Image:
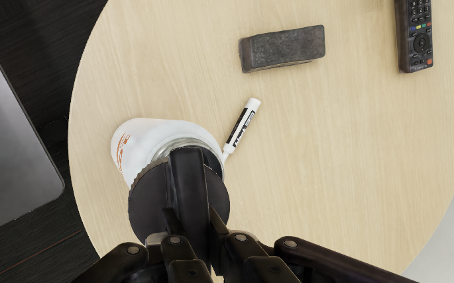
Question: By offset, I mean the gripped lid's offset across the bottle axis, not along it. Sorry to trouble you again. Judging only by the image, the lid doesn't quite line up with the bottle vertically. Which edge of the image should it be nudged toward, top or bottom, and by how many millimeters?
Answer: Top, 11.7 mm

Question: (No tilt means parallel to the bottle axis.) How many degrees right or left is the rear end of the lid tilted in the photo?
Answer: 7.6° left.

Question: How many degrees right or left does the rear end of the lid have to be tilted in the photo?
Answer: 7.6° right.

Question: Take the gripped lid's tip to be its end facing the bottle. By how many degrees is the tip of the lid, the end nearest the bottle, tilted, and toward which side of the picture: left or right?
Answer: 7.6° to the right

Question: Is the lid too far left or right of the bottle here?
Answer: left
